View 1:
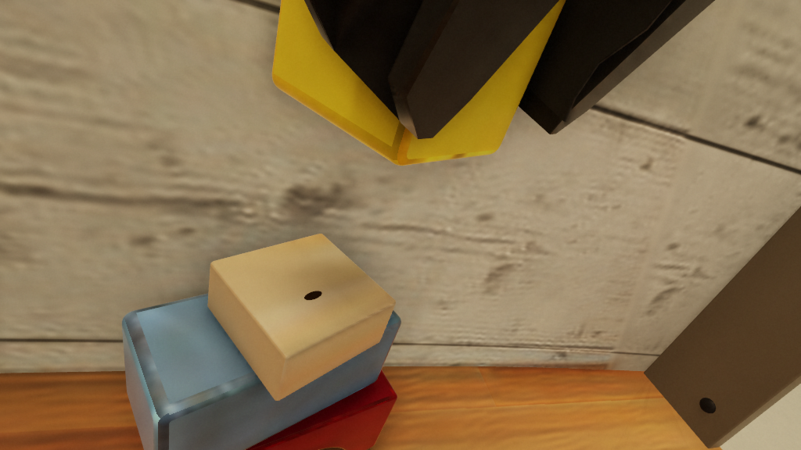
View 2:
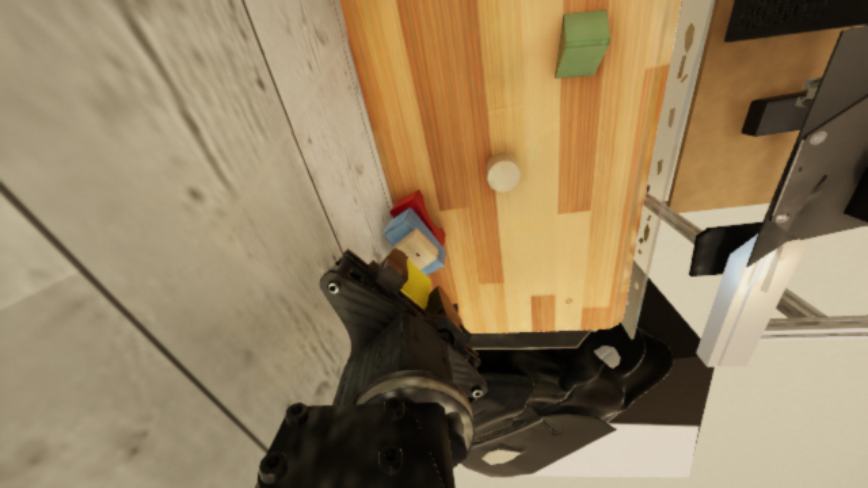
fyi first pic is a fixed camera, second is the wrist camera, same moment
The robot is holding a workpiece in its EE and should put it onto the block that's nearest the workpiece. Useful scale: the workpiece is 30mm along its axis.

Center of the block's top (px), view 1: [307, 281]
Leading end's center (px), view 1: [388, 123]
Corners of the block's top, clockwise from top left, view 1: [208, 259], [322, 230], [399, 300], [286, 358]
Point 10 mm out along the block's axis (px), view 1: [316, 245]
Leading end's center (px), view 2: [405, 278]
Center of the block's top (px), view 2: [413, 256]
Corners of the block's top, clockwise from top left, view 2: [389, 253], [413, 235], [437, 258], [413, 275]
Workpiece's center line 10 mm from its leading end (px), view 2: [402, 286]
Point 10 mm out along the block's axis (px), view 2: [411, 262]
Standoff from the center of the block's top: 39.6 mm
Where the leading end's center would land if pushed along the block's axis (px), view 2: [415, 249]
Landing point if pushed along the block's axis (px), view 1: [337, 293]

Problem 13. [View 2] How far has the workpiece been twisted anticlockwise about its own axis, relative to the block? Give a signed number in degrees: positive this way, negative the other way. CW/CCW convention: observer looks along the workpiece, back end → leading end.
0.8

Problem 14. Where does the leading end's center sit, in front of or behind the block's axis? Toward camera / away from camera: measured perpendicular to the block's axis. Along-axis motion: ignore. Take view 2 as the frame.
In front

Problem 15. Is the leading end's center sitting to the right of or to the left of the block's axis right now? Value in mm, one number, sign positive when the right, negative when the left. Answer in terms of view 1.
7.0

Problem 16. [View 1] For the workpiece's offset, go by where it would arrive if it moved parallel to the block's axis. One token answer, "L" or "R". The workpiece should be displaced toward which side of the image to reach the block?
L
